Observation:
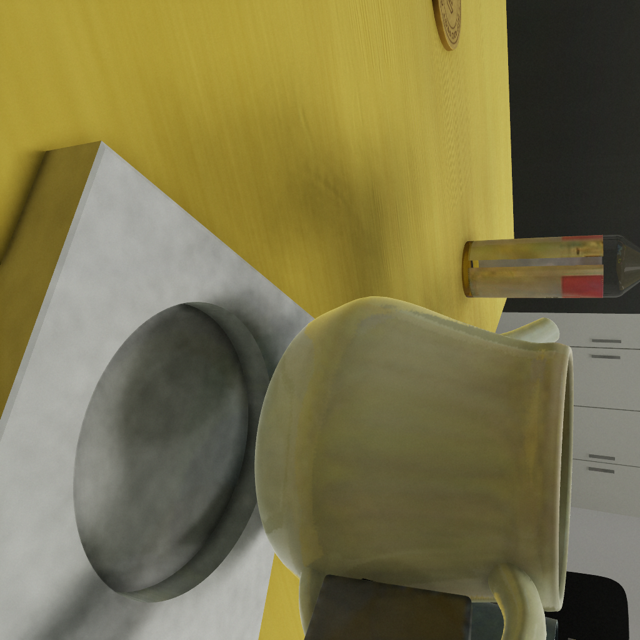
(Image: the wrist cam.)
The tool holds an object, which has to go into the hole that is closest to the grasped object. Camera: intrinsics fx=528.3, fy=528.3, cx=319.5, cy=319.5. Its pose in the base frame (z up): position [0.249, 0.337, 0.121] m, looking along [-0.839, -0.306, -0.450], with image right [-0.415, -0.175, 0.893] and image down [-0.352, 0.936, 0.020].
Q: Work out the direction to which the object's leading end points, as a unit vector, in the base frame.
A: [-0.02, -0.01, -1.00]
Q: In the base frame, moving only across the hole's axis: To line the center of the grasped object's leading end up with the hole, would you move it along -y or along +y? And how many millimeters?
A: +y, 9 mm
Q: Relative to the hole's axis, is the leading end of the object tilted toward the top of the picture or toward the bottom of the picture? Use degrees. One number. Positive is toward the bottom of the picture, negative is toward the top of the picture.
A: -1
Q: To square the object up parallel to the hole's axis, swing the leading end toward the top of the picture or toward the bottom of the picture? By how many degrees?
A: down, 1°
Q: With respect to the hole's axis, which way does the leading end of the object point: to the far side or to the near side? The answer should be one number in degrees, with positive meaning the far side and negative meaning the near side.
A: 1
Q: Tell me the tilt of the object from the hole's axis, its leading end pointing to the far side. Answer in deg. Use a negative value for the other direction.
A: 1
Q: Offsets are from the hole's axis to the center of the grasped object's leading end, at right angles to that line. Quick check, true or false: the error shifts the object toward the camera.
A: False
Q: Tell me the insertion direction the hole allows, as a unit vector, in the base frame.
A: [0.00, 0.00, -1.00]
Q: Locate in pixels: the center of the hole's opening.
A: (197, 444)
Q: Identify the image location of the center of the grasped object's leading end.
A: (312, 435)
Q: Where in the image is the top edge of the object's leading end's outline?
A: (328, 331)
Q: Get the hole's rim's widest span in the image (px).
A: 307 px
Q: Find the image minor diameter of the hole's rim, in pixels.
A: 189 px
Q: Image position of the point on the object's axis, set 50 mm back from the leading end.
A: (479, 459)
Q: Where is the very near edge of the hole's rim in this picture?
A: (79, 431)
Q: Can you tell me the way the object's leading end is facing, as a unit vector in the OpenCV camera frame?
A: [-0.88, -0.02, 0.47]
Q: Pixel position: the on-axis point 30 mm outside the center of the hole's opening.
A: (286, 459)
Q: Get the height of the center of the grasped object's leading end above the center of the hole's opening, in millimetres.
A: 26 mm
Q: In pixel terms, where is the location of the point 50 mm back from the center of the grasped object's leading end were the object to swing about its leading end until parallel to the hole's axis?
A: (480, 457)
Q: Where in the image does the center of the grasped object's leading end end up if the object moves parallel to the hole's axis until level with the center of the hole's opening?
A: (242, 426)
